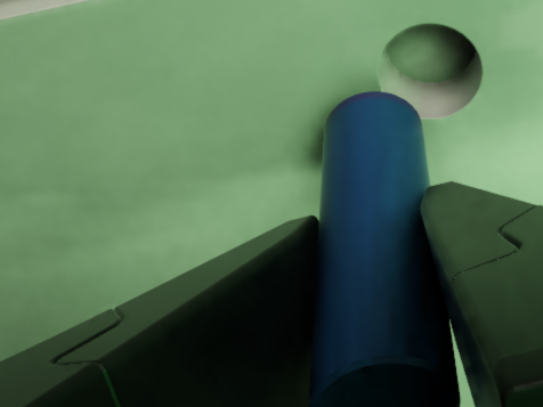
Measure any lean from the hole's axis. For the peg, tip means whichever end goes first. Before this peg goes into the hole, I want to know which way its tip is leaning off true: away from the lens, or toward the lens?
Toward the lens
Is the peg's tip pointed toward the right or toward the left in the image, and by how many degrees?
Toward the left, 7°
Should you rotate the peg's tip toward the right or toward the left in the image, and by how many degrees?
Toward the right, 7°
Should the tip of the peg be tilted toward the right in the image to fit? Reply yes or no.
yes
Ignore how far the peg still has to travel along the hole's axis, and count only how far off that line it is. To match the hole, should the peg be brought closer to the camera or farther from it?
Closer
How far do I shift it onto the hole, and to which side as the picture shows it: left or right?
8.1 mm to the right
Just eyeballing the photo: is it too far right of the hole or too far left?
It's too far left.
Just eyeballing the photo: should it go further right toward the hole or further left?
It should go further right.
